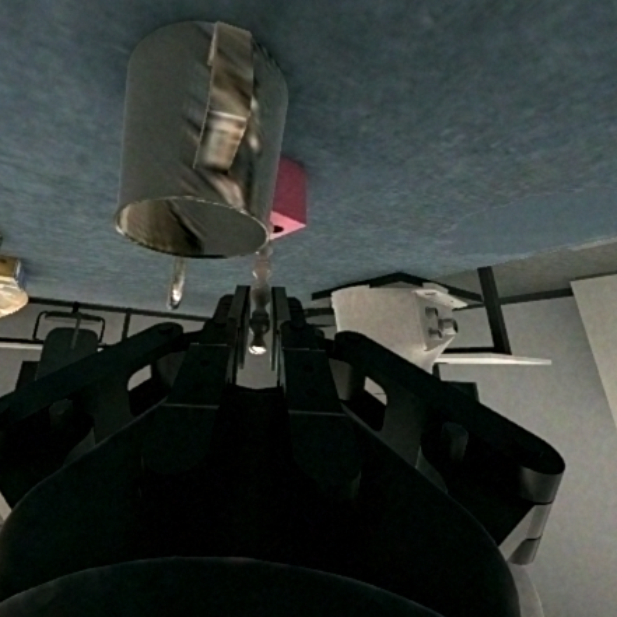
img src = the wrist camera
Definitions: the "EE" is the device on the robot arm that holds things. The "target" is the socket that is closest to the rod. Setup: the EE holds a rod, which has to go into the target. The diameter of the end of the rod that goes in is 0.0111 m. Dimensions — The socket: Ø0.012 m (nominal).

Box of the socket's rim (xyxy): [265, 225, 283, 233]
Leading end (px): (265, 225)
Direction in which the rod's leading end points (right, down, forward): [0.07, -0.77, 0.64]
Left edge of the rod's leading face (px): (256, 224)
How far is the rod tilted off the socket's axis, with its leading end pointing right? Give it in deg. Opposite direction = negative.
1
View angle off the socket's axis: 66°
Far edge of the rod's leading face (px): (265, 231)
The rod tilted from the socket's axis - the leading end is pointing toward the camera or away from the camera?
Away
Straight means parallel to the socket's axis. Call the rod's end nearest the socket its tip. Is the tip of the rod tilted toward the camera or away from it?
away
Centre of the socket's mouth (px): (274, 229)
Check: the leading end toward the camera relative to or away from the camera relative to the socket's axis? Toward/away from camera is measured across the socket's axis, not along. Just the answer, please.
Toward
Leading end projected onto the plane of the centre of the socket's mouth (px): (265, 222)
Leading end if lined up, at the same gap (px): (274, 232)
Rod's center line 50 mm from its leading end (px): (261, 295)
